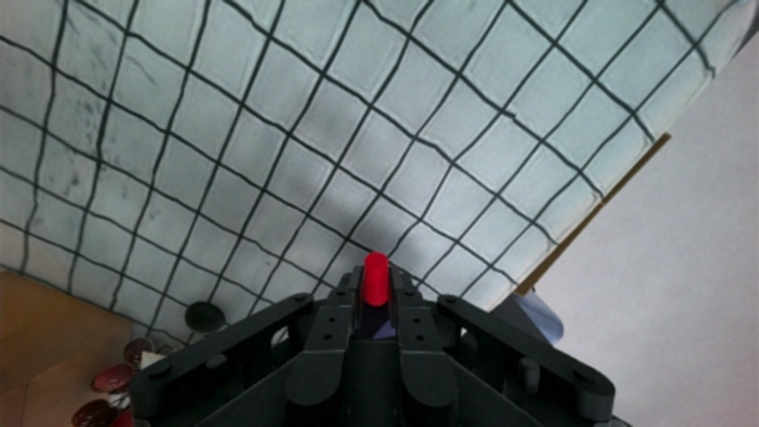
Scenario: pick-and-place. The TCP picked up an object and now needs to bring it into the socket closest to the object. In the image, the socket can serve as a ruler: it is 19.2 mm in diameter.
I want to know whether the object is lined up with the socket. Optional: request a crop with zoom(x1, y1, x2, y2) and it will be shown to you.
zoom(320, 200, 470, 350)
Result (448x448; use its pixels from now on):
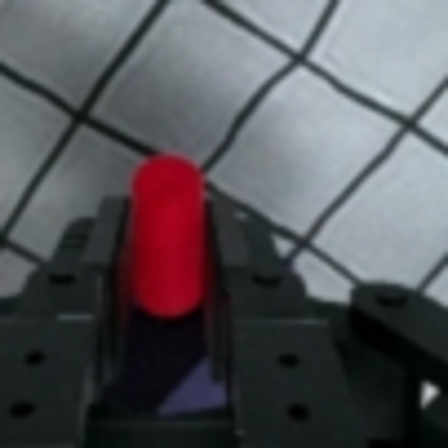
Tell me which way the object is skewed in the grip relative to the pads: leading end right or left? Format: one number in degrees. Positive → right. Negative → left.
1
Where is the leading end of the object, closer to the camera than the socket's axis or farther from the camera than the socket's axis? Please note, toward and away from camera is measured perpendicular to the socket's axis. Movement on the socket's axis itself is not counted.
Closer
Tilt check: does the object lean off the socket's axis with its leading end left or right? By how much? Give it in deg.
1° left
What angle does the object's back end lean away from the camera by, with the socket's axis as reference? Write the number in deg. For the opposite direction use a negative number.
-16
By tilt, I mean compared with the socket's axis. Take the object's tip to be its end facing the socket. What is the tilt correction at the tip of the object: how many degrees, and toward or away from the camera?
16° toward the camera
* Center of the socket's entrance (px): (172, 297)
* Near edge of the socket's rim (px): (173, 326)
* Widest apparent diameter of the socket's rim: 79 px
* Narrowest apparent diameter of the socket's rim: 54 px
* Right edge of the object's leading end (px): (203, 284)
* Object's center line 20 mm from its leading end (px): (168, 230)
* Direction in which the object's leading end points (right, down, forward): [0.00, 0.82, 0.57]
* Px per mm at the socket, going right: 4.1
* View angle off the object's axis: 36°
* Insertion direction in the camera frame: [0.03, 0.95, 0.32]
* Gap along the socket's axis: 5.5 mm
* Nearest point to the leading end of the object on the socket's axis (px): (171, 278)
